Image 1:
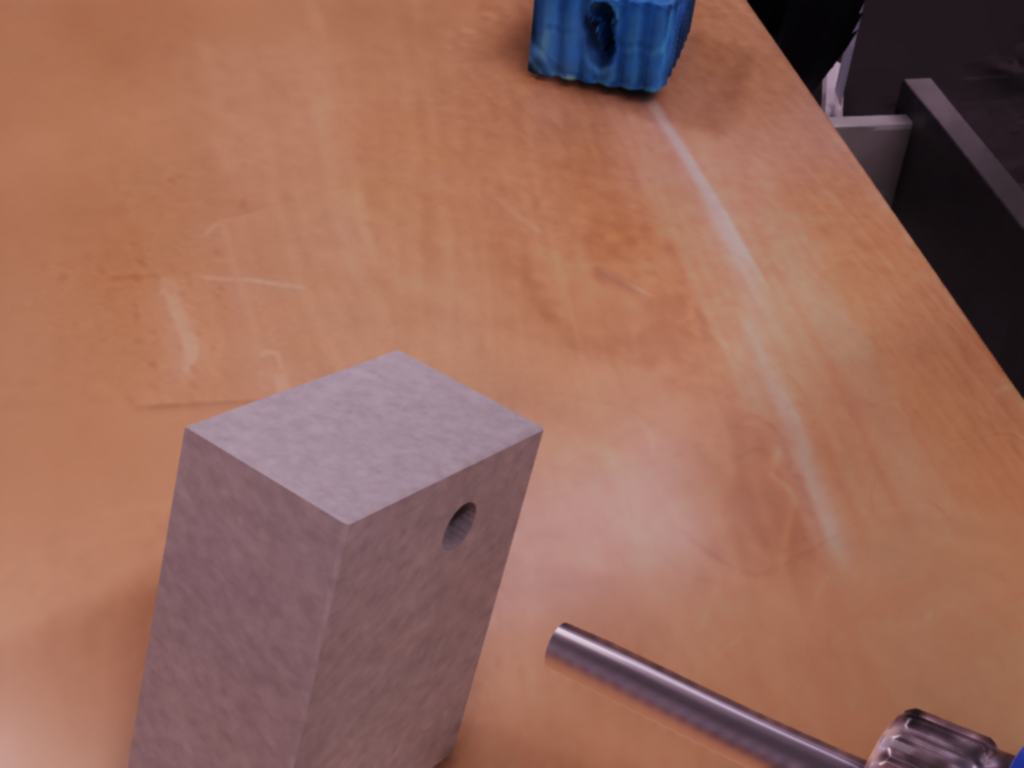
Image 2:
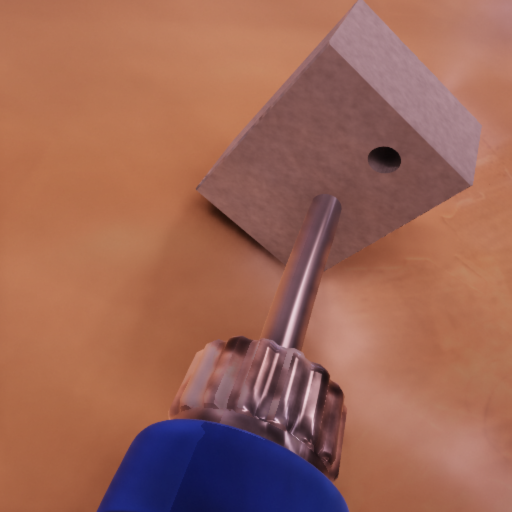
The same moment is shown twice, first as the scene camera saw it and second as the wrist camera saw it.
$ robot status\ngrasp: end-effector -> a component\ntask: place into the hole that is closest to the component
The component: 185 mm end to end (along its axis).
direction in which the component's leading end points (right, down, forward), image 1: [-0.85, -0.32, 0.43]
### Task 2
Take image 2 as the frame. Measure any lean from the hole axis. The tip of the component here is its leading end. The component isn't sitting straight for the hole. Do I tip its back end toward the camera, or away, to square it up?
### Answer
Away
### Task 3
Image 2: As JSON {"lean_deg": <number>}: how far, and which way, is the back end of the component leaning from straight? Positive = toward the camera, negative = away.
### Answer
{"lean_deg": 4}
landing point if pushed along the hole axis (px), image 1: (424, 565)
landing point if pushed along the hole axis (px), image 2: (352, 149)
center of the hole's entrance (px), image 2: (384, 160)
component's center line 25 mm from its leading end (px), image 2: (305, 274)
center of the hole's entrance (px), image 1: (459, 526)
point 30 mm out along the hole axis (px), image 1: (606, 612)
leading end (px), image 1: (556, 645)
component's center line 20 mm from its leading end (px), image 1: (669, 696)
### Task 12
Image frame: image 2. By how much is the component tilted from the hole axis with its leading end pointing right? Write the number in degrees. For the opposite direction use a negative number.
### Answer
-5
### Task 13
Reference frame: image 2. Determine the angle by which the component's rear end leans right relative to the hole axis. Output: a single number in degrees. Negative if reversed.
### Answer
5
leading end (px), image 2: (326, 206)
